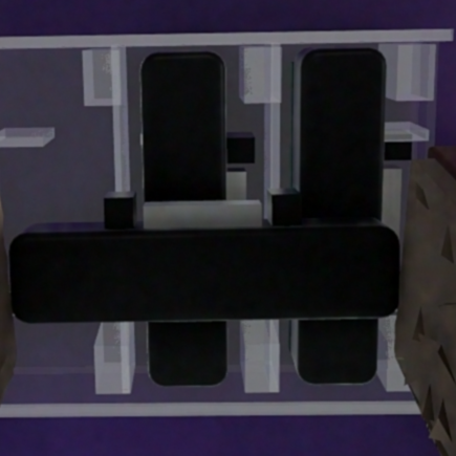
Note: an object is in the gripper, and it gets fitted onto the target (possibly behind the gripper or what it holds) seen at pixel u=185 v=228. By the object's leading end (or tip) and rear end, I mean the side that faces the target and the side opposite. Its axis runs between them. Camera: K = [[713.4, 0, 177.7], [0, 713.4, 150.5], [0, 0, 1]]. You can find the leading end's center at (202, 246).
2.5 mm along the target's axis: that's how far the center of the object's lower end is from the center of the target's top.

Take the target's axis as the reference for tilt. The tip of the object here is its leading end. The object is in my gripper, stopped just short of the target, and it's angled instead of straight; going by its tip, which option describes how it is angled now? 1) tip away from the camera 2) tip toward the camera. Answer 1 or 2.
1
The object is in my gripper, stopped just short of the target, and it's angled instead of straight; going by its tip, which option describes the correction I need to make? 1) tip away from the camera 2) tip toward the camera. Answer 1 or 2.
2
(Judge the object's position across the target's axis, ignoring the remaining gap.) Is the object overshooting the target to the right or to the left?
right
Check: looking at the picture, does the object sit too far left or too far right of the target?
Too far right
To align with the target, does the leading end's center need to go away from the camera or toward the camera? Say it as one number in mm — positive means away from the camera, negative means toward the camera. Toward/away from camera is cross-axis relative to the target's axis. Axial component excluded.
-1.4
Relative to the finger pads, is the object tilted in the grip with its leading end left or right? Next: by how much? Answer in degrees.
right, 0.2°
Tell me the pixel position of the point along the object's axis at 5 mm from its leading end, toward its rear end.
(203, 256)
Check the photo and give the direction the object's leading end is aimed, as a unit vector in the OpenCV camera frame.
[0.02, -0.08, 1.00]
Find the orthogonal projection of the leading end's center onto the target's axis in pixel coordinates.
(185, 234)
